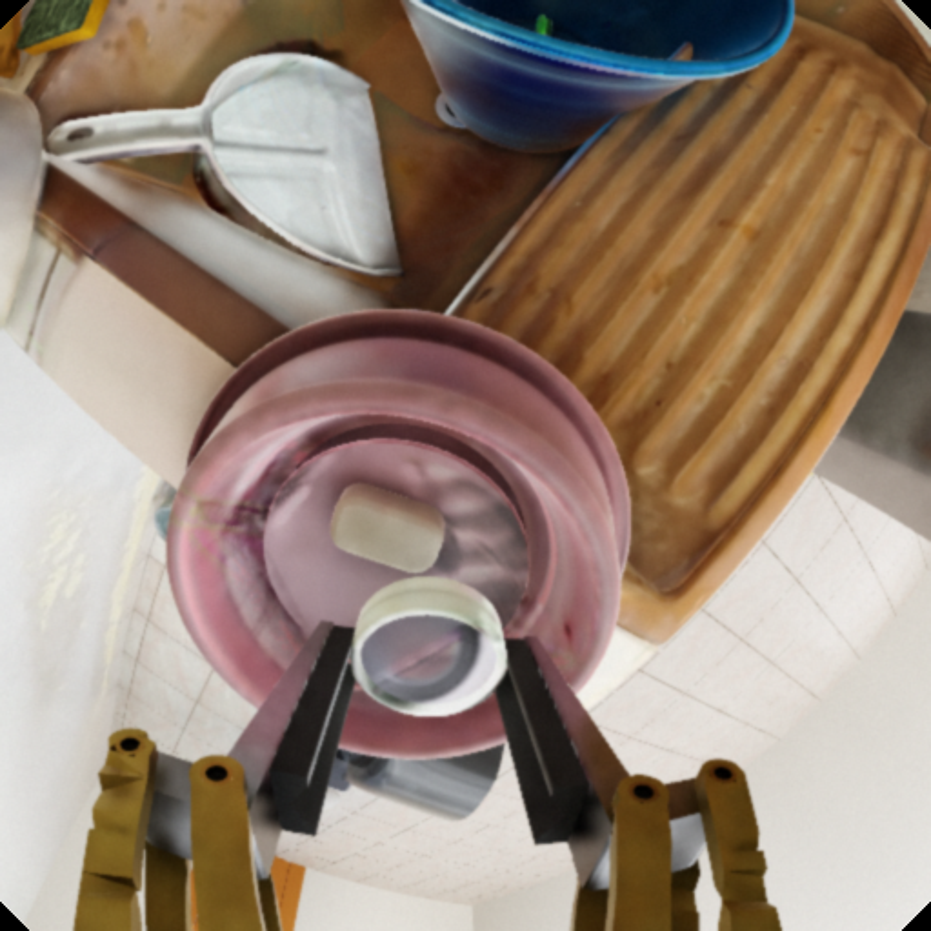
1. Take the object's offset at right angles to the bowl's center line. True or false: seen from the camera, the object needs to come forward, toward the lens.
False
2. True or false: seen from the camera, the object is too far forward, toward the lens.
True
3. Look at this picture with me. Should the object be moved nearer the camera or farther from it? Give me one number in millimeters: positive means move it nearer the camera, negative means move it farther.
-3.8 mm
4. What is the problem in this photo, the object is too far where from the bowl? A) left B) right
B
